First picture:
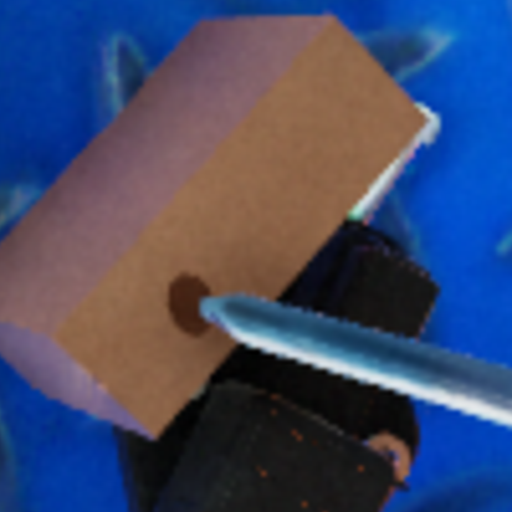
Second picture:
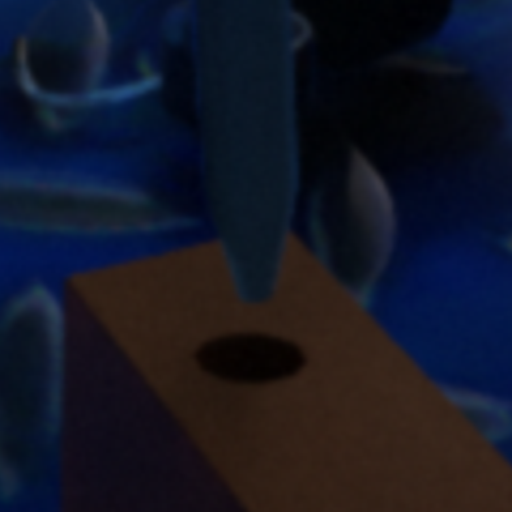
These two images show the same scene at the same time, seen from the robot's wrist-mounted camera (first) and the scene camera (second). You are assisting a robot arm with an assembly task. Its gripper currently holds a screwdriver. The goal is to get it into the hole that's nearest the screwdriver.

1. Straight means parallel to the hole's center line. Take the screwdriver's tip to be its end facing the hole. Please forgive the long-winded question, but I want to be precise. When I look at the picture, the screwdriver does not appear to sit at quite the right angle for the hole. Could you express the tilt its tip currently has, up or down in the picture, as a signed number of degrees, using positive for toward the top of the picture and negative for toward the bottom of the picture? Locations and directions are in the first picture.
+2.7°
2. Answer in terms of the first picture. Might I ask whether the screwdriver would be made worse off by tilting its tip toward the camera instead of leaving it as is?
Yes
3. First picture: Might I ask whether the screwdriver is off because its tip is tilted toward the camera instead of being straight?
Yes
